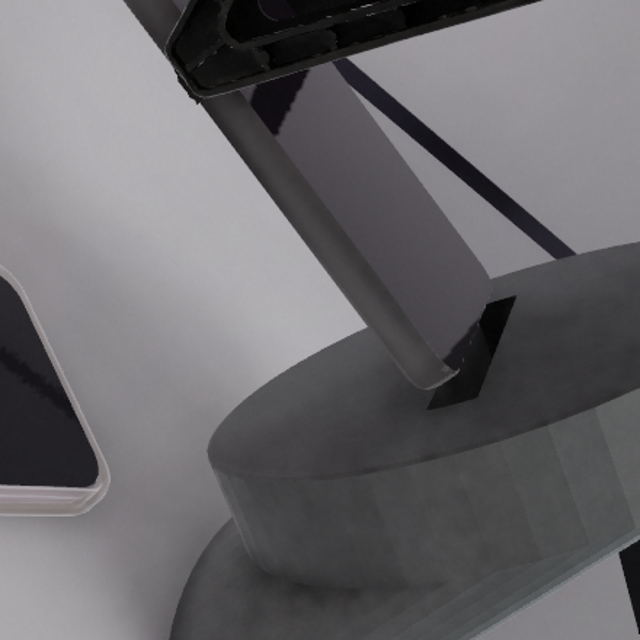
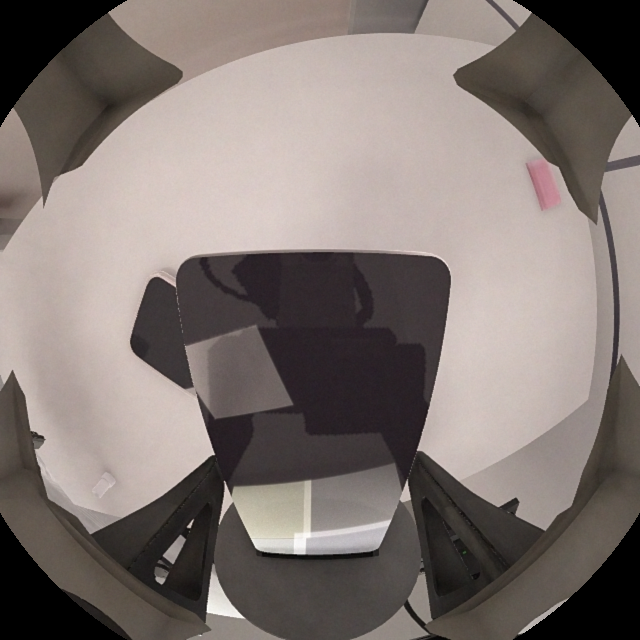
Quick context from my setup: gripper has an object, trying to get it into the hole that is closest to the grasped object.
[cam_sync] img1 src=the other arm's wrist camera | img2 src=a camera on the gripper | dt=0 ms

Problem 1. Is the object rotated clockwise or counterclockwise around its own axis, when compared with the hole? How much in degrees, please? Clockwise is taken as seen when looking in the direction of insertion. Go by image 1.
0°

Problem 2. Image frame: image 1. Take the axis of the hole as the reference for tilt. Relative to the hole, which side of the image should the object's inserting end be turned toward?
Left

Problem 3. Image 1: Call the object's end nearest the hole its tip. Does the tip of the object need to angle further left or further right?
Further left

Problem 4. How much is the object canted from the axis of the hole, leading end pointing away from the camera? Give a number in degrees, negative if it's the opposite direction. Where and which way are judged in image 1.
-3
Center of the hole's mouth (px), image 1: (476, 347)
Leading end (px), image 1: (463, 337)
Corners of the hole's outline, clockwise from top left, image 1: (475, 307), (517, 294), (477, 398), (425, 411)
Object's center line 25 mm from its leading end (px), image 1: (400, 252)
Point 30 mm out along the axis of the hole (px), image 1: (432, 228)
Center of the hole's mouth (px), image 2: (317, 552)
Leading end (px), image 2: (317, 549)
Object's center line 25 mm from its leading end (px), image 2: (316, 534)
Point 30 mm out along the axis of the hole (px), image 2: (317, 548)
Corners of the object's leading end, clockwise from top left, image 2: (262, 540), (371, 540), (373, 551), (261, 551)
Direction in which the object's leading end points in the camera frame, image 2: [0.00, 0.95, 0.31]
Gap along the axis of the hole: 3.0 mm
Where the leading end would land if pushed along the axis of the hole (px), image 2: (317, 549)
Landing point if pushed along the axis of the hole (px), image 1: (468, 349)

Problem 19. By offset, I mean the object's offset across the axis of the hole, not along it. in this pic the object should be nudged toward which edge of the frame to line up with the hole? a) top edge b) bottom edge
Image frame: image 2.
b

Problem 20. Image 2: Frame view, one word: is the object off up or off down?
up

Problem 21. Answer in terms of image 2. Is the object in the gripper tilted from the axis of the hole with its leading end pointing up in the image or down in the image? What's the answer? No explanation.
Down
